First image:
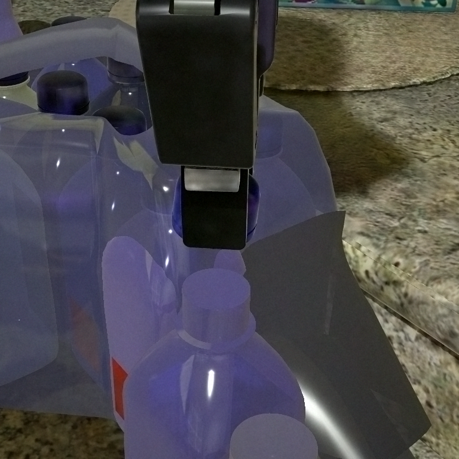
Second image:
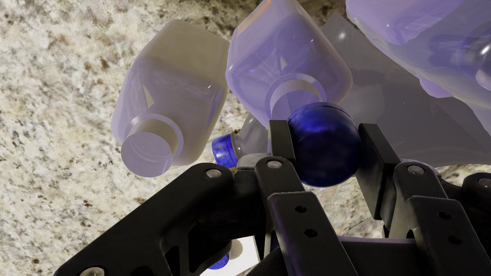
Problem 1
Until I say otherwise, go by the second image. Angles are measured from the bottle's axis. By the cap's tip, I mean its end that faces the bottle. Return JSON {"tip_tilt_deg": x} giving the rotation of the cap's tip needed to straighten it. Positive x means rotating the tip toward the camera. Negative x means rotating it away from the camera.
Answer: {"tip_tilt_deg": -4}

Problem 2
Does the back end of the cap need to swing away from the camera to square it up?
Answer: No

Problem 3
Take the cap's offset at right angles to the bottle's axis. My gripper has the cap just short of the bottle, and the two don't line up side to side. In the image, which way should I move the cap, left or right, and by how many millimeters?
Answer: Left, 5.9 mm

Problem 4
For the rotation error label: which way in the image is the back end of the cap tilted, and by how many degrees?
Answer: Left, 3°

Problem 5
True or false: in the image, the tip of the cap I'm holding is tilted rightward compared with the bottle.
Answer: True

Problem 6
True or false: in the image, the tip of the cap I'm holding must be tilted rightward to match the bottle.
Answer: False
